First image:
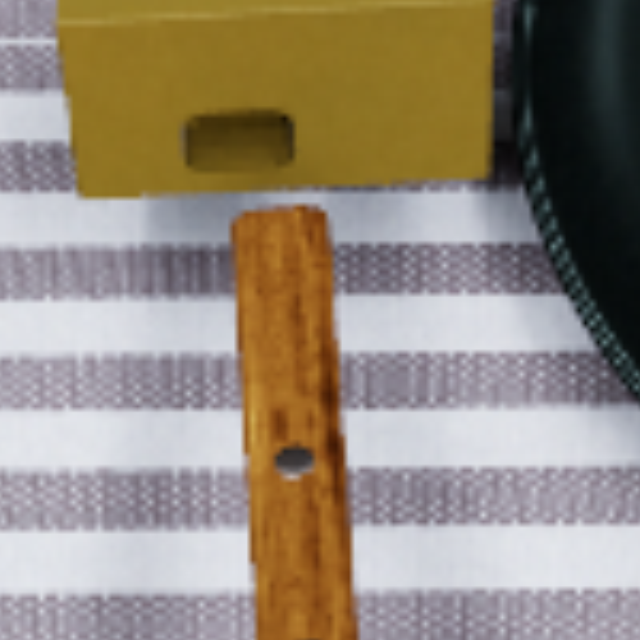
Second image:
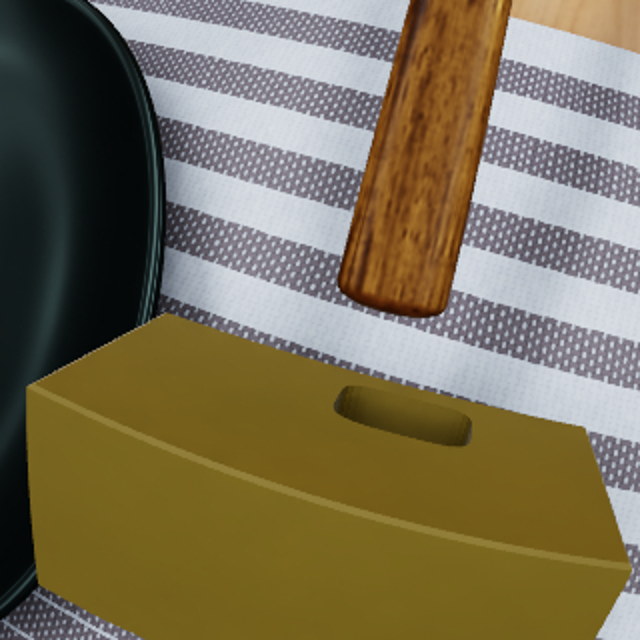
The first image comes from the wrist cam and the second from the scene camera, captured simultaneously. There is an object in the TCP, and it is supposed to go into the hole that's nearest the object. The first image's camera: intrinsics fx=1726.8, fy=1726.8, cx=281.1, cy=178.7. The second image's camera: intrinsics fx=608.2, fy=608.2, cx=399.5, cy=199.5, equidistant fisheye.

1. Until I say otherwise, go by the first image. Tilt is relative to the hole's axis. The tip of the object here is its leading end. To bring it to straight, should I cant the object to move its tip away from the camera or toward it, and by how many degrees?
Tip away from the camera, 7°
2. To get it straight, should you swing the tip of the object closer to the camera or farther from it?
farther
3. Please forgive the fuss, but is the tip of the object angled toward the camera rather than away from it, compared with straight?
Yes
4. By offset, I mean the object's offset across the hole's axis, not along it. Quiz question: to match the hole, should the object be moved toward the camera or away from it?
Toward it
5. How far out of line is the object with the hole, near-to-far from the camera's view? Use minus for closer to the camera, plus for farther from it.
+9 mm
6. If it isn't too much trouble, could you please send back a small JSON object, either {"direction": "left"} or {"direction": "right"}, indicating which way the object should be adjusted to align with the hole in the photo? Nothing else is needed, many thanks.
{"direction": "left"}
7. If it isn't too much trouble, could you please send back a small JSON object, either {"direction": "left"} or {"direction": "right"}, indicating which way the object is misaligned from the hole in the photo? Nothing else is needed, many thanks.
{"direction": "right"}
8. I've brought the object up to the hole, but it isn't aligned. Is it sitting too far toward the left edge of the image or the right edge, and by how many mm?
The right edge, 7 mm
